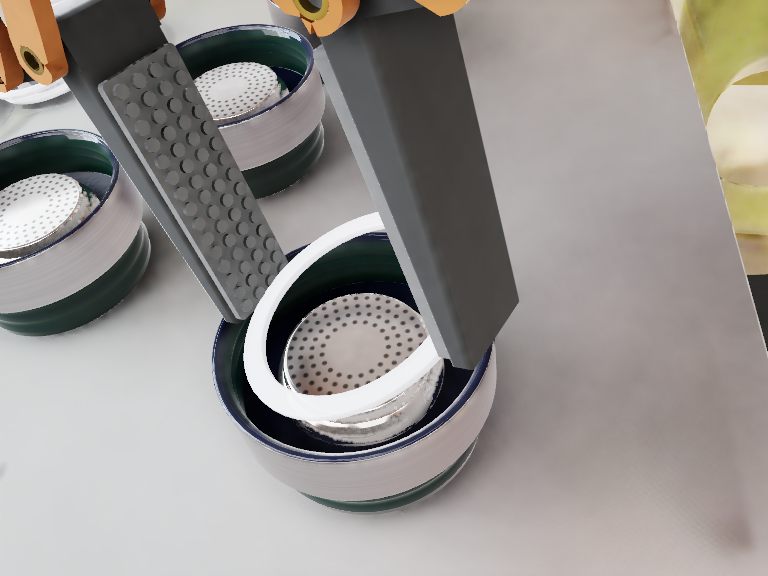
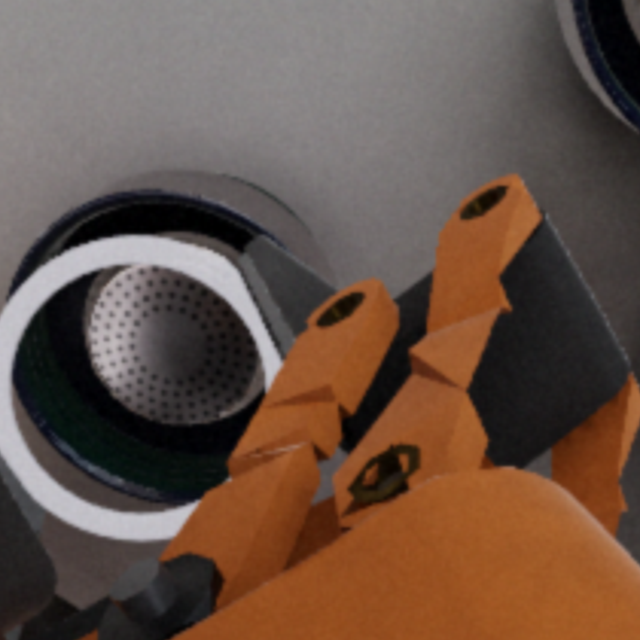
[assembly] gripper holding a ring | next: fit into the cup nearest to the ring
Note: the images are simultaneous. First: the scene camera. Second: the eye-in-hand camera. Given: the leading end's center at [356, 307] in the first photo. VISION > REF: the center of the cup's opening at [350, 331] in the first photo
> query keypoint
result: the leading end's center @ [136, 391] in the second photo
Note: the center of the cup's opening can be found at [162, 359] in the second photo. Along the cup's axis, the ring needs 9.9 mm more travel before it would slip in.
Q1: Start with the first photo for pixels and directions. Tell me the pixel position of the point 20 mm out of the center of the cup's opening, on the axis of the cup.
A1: [333, 276]
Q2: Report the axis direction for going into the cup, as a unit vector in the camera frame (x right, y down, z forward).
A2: [0.15, 0.65, 0.74]
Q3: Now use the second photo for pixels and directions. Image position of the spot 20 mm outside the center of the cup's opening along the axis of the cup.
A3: [132, 403]
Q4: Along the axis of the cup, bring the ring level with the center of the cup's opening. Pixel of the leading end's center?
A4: [151, 370]
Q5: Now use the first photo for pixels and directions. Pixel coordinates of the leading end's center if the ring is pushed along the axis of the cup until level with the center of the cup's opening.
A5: [363, 333]
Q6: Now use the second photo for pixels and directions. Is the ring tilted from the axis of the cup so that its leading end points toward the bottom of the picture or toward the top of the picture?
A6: down
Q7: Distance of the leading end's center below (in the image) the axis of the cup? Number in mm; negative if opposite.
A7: 3
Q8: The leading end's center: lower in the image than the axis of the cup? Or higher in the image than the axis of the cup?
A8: lower
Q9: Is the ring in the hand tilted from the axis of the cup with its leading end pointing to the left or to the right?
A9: left
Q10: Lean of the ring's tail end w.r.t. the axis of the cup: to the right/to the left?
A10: right
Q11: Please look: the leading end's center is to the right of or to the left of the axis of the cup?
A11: left
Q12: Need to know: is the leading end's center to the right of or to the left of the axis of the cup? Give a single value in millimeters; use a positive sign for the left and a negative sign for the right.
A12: 2
